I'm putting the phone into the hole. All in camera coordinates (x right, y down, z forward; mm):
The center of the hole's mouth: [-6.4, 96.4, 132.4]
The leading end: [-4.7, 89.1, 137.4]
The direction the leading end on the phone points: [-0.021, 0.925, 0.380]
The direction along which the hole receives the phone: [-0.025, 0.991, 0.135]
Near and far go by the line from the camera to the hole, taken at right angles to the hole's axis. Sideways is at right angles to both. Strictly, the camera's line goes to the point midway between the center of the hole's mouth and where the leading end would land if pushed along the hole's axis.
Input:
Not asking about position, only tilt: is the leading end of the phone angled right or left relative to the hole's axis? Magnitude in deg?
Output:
0.5 degrees right
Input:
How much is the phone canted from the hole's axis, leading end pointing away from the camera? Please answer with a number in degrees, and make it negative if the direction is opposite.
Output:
14.6
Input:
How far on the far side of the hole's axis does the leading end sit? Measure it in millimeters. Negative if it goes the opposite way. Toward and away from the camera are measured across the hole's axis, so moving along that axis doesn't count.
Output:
5.9
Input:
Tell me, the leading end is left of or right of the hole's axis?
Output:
Right
